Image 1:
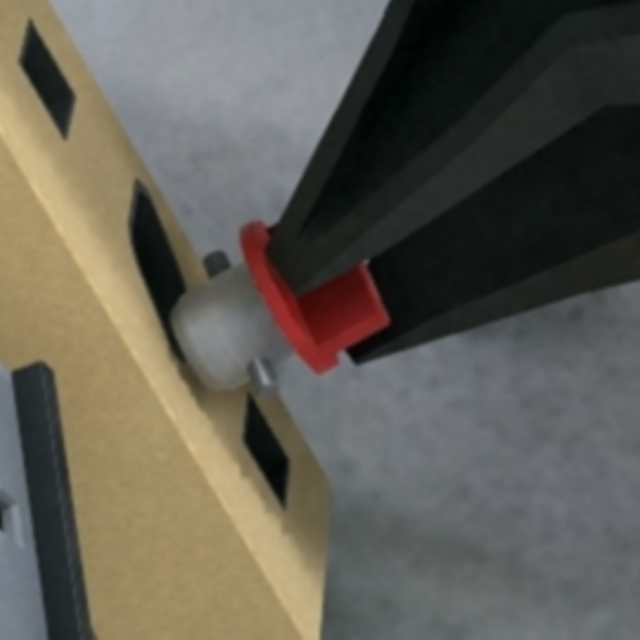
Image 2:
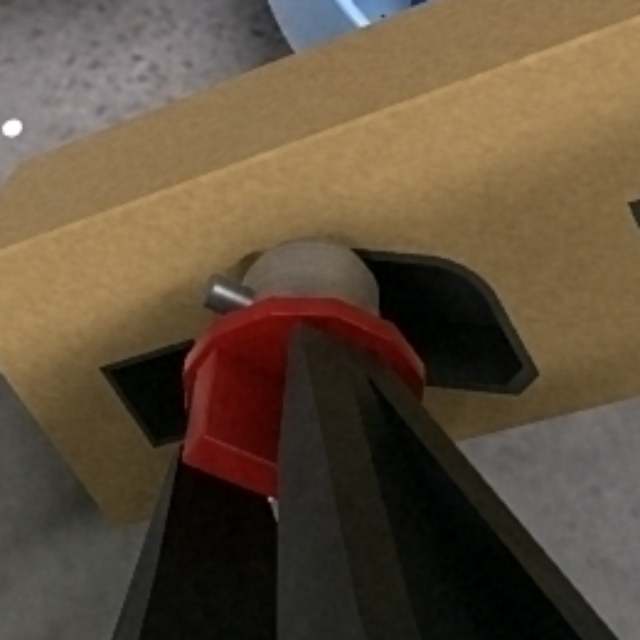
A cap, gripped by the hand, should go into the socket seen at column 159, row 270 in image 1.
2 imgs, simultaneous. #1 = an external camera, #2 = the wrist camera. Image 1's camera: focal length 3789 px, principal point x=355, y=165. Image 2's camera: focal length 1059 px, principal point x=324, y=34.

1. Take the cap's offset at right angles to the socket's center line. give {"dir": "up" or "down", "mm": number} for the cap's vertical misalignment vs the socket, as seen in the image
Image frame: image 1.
{"dir": "down", "mm": 13.7}

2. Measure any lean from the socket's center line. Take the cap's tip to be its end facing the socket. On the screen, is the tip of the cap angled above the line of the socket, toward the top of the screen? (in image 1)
No

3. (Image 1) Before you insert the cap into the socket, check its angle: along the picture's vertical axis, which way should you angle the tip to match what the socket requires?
Up

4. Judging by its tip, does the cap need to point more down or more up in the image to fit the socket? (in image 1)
up

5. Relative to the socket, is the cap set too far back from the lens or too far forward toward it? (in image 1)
Too far forward toward the lens, 6.6 mm.

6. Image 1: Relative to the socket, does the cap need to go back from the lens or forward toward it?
Back from the lens, 6.6 mm.

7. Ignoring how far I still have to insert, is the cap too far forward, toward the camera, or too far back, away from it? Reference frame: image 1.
It's too far forward.

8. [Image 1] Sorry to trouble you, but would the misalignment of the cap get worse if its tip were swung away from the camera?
No
